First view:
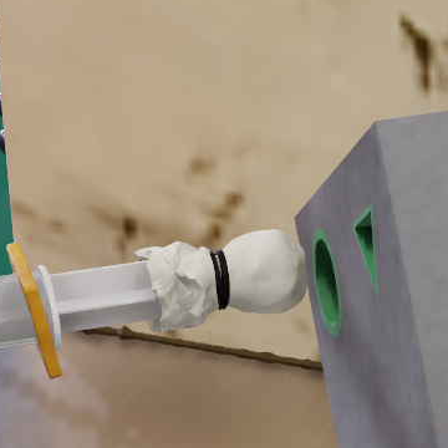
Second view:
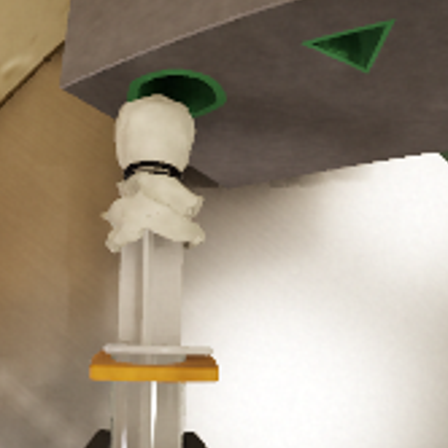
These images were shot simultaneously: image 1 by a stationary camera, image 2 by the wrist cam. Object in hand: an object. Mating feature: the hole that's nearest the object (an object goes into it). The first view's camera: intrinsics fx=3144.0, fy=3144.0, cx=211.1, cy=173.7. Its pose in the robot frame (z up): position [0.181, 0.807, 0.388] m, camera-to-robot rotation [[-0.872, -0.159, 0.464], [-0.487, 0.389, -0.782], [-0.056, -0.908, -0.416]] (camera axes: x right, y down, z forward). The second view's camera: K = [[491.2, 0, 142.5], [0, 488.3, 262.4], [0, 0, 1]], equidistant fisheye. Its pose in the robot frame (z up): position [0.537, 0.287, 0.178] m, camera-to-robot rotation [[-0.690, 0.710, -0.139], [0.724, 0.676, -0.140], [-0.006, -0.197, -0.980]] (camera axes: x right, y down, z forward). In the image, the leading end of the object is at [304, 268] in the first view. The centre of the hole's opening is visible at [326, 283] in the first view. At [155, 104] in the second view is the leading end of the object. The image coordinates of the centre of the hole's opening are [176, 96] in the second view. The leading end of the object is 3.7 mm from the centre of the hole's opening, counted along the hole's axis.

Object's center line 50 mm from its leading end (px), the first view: [88, 300]
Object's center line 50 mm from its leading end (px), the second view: [152, 306]
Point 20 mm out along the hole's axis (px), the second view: [176, 167]
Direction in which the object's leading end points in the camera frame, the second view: [0.02, -0.98, 0.20]
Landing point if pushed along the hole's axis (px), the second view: [156, 91]
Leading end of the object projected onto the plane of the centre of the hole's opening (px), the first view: [320, 265]

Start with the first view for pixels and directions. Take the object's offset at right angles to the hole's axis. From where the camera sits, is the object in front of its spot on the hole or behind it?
behind

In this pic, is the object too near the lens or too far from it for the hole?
Too far

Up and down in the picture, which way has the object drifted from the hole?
Up

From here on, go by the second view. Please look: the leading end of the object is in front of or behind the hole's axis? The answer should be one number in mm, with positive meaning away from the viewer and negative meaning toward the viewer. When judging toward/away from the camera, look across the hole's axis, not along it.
-2.2

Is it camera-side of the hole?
Yes.
